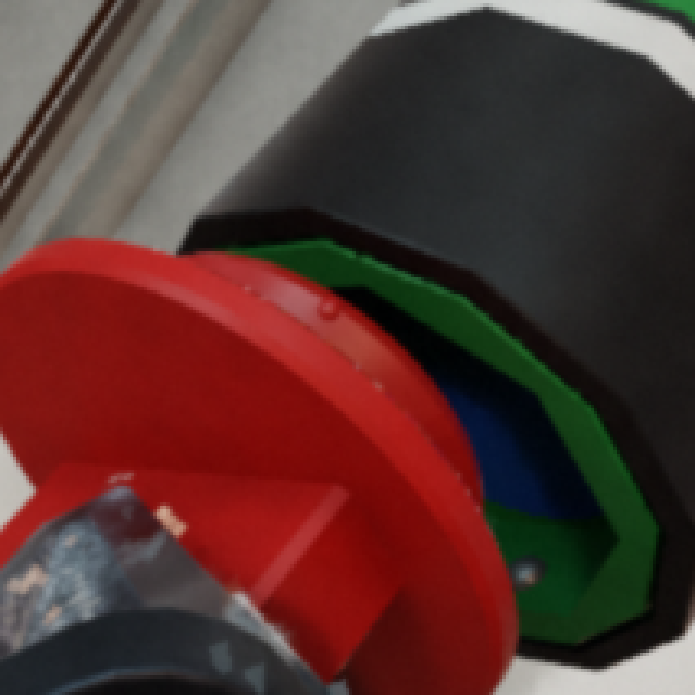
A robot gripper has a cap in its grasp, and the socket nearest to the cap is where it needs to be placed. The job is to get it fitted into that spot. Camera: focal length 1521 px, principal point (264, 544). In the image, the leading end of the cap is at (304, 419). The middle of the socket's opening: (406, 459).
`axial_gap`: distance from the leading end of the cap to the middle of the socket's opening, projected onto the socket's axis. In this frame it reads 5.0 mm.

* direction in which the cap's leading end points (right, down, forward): [0.57, -0.70, 0.44]
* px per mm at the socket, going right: 10.2
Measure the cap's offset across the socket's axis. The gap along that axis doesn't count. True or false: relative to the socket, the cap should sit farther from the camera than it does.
True
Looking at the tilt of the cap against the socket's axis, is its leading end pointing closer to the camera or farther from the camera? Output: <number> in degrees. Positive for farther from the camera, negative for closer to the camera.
2
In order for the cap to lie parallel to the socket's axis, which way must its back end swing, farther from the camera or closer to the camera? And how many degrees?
farther, 2 degrees
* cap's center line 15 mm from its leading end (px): (212, 528)
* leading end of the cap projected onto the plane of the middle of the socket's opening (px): (333, 384)
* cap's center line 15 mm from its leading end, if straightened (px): (210, 531)
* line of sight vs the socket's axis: 61 degrees
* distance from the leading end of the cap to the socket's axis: 10 mm
